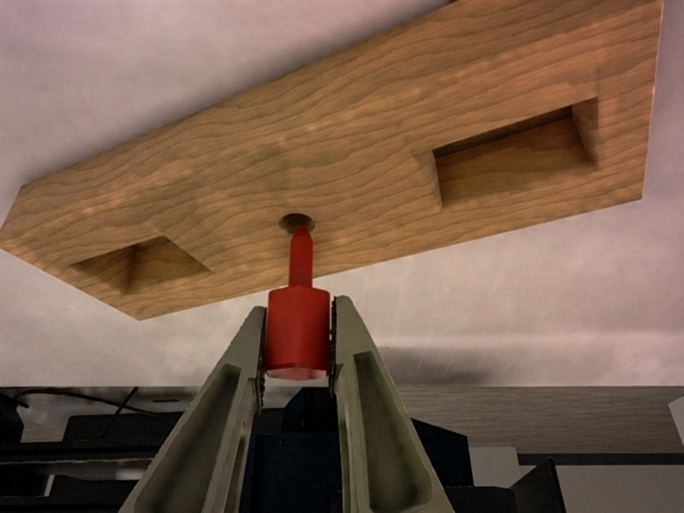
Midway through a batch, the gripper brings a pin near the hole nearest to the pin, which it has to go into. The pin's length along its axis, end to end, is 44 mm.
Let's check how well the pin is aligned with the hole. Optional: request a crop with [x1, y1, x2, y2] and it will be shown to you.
[220, 180, 370, 330]
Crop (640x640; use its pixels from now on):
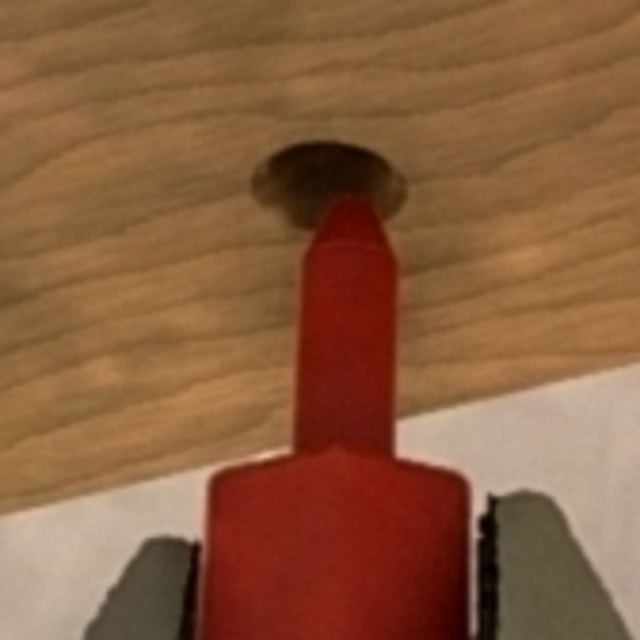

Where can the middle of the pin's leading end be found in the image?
[352, 203]

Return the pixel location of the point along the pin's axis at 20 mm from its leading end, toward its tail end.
[342, 465]

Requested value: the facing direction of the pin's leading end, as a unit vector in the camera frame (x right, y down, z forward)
[-0.01, -0.90, 0.44]

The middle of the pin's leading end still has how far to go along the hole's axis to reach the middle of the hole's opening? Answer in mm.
1.2 mm

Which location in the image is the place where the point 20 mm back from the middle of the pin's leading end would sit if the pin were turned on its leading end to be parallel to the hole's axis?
[338, 448]

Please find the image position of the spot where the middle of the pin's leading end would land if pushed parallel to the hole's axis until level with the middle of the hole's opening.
[352, 190]

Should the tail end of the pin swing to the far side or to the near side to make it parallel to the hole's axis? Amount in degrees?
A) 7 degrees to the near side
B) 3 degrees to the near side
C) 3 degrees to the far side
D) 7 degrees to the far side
A

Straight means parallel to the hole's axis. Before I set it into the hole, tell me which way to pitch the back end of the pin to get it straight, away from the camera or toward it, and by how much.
Toward the camera by 7°

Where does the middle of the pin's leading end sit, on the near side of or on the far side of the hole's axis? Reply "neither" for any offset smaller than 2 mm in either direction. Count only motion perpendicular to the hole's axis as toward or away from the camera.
neither
